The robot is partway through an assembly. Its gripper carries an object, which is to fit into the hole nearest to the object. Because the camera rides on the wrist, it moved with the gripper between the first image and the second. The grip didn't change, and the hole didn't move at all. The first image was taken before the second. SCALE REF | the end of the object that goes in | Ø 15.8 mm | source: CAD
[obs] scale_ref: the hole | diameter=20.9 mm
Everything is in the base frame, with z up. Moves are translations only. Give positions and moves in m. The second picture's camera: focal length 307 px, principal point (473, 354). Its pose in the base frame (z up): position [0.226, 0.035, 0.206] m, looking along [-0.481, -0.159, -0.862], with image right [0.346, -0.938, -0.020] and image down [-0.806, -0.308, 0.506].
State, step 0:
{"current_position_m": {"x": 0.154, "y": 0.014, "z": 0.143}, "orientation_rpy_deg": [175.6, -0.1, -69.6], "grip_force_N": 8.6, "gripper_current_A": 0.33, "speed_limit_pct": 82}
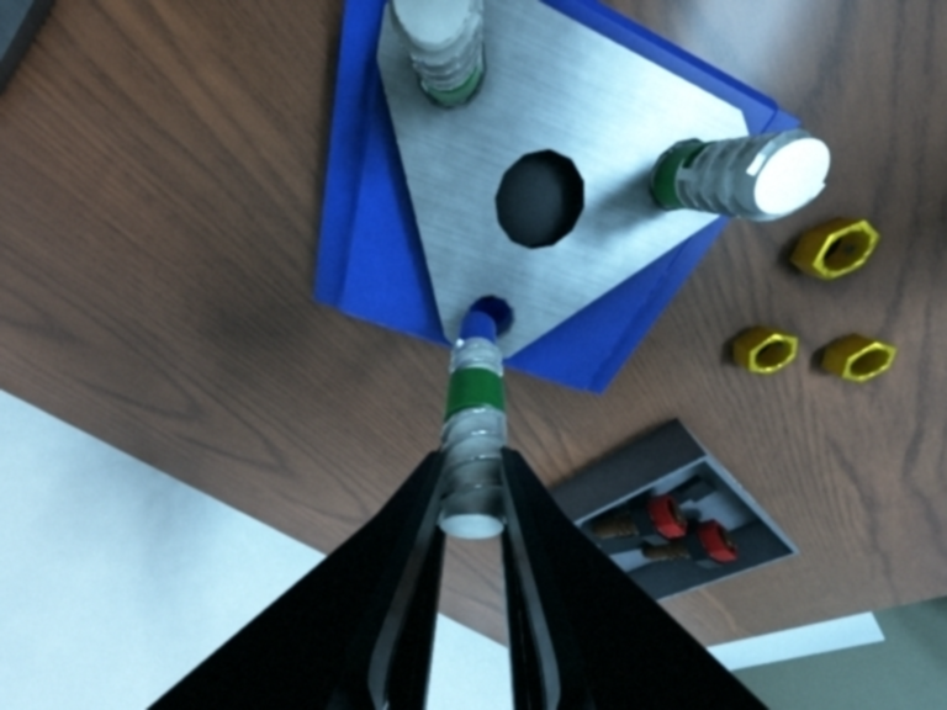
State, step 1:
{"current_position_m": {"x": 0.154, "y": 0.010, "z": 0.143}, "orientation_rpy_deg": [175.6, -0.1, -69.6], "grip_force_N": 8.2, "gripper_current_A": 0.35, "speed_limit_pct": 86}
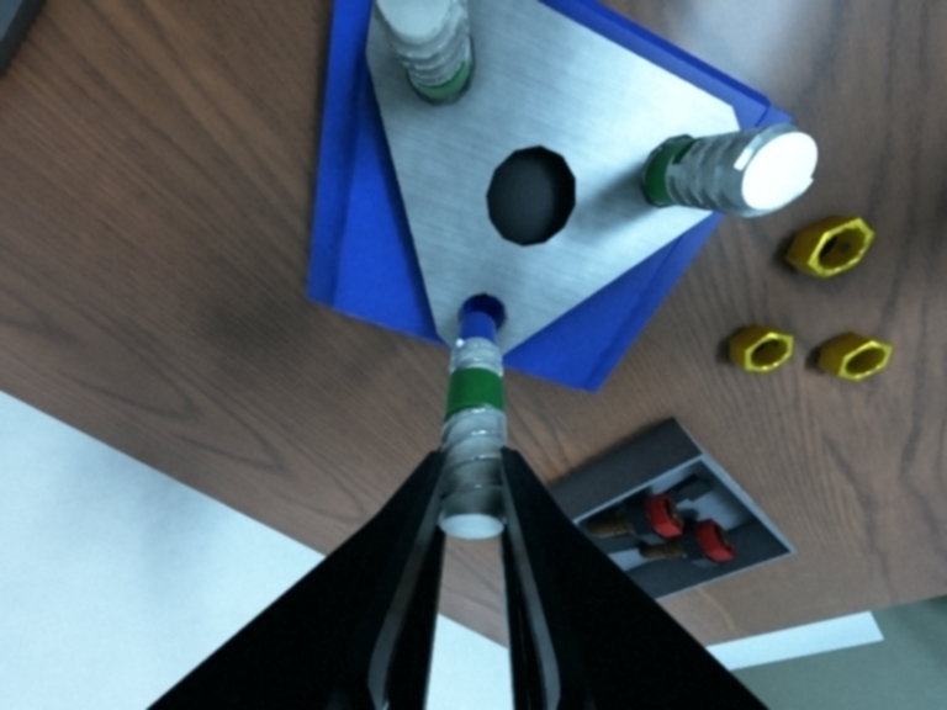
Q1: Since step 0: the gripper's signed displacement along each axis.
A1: {"x": 0.000, "y": -0.004, "z": 0.000}
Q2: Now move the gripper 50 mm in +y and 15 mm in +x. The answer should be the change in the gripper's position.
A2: {"x": 0.015, "y": 0.050, "z": 0.000}
